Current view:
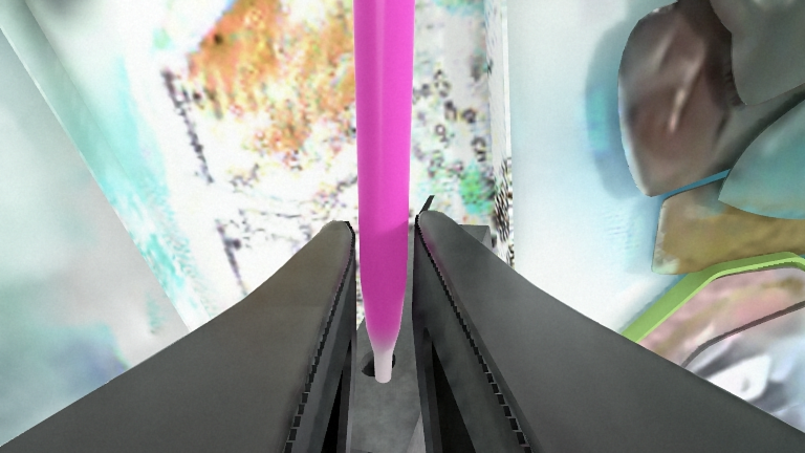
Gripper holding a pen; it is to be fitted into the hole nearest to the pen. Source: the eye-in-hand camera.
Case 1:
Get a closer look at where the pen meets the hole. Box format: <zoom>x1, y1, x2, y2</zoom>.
<zoom>250, 203, 500, 453</zoom>
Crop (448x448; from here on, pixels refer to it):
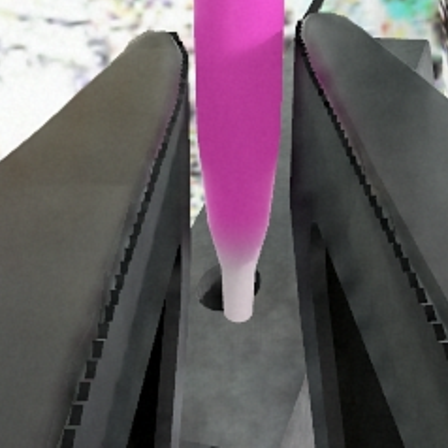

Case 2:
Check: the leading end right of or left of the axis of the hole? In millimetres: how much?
Right, 0.2 mm

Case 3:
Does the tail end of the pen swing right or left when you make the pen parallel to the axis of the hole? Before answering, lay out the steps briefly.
Leading end at (238, 311)
30 mm back along its center line: (239, 55)
If it were straight, that would be at (164, 62)
The difference has a component of 72.8 px right
At about 12.28 px/mm, that's 72.8 / 12.28 = 5.9 mm
Its tail end leans asin(5.9 / 30) = 11° that way, so its leading end points left
Final answer: Left

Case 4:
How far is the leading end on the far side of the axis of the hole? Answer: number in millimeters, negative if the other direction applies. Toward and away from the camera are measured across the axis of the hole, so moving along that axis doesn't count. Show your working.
Leading end at (238, 311), hole at (228, 285)
Gap along the axis ≈ 3.1 mm
Pushed straight in, it lands at (244, 332)
Its miss has a component of 49.5 px closer to the camera
Scale that way ≈ 7.29 px/mm
Offset = 49.5 / 7.29 = 6.8 mm
Final answer: -6.8

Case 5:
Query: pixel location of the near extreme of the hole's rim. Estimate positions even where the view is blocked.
(235, 309)

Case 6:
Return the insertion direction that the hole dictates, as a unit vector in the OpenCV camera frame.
[0.18, 0.82, 0.54]

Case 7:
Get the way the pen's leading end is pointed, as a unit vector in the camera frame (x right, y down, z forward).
[-0.02, 0.84, 0.54]

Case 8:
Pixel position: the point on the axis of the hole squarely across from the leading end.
(222, 264)
